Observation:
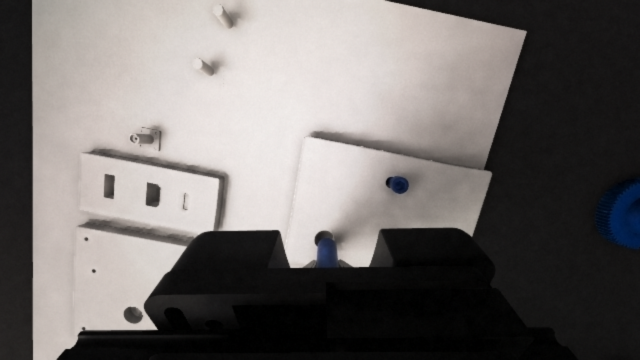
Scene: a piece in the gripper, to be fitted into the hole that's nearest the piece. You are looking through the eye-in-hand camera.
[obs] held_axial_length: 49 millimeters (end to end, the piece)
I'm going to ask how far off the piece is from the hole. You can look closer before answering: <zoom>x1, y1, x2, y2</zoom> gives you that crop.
<zoom>270, 210, 370, 310</zoom>
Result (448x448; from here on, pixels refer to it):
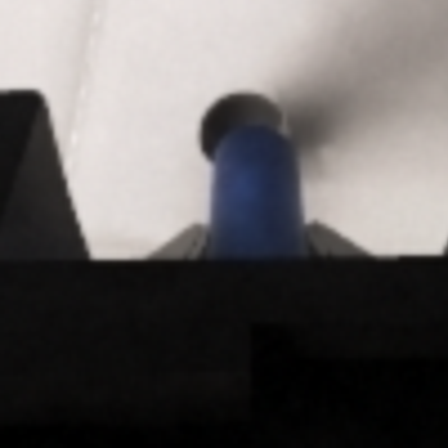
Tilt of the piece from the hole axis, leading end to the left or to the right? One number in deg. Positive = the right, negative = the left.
1
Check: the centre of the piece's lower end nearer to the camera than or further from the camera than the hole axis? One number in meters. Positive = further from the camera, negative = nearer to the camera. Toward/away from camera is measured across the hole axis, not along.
0.004
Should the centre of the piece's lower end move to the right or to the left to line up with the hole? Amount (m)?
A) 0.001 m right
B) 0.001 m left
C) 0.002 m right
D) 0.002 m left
D
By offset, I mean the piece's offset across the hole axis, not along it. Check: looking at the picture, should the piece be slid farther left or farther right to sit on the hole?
Farther left
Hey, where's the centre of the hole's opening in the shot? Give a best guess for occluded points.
(243, 135)
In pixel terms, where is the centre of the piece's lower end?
(255, 163)
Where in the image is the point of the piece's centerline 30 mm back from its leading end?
(257, 253)
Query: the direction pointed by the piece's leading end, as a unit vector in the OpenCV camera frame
[0.02, -0.17, 0.99]
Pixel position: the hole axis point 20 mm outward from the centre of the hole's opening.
(244, 185)
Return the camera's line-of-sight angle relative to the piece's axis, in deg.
26°
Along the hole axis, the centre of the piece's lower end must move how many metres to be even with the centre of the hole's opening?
0.003 m
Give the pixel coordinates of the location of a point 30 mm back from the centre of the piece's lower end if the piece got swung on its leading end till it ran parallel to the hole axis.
(259, 250)
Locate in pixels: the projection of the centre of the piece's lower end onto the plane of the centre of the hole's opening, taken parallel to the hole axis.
(255, 155)
